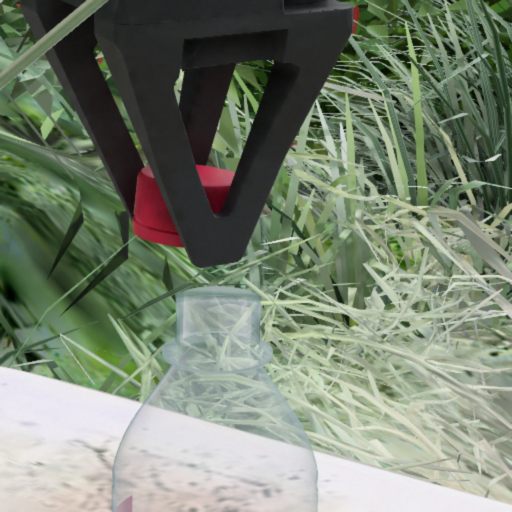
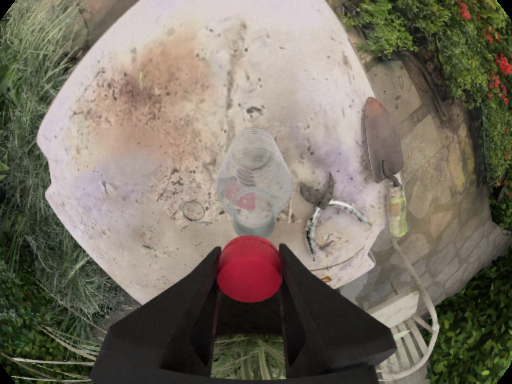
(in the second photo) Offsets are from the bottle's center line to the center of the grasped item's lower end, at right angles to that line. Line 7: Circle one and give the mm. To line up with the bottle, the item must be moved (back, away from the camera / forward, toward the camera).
Forward, toward the camera, 9.2 mm
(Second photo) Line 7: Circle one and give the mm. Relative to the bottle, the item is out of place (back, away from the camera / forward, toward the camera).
Back, away from the camera, 9.2 mm
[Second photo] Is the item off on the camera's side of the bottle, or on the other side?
the other side
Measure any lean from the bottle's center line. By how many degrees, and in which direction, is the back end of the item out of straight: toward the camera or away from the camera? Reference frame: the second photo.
5.1°, toward the camera
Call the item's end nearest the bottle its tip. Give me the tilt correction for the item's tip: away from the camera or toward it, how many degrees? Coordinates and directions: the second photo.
Toward the camera, 5.1°
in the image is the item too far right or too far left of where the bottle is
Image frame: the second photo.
too far left
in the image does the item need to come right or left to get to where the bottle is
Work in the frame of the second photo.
right
